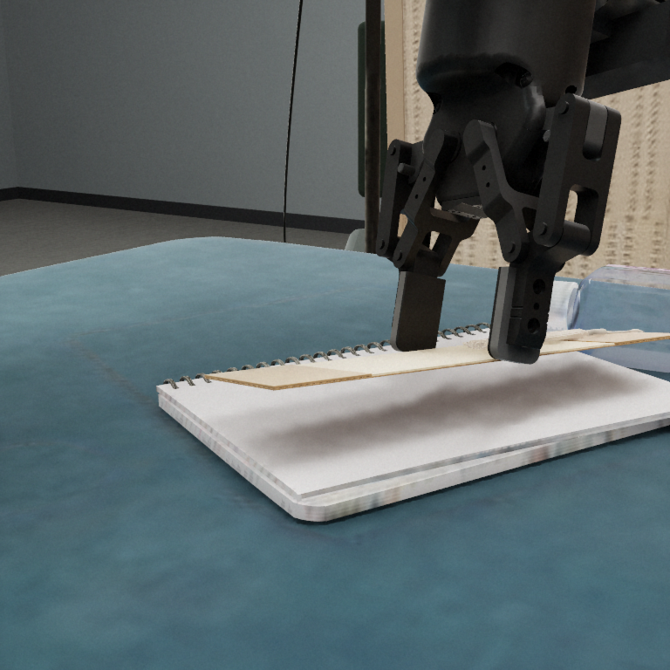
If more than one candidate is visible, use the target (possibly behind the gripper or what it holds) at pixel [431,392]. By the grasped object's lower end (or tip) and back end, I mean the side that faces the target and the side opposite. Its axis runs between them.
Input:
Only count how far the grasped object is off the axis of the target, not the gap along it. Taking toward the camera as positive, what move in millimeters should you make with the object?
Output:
-17.3 mm
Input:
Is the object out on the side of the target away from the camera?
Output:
No
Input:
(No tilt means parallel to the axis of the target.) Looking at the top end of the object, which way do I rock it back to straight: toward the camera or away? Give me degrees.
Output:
Toward the camera, 11°
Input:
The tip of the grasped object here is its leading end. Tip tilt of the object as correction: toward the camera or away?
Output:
As correction, the tip should be tilted 11° away from the camera.
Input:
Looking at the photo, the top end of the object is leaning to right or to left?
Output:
left
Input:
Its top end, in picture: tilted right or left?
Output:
left
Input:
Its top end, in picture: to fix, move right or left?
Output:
right
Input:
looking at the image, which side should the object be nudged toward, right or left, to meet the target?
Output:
left
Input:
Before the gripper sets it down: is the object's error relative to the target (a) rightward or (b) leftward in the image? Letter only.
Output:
a
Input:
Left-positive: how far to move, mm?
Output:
12.6 mm
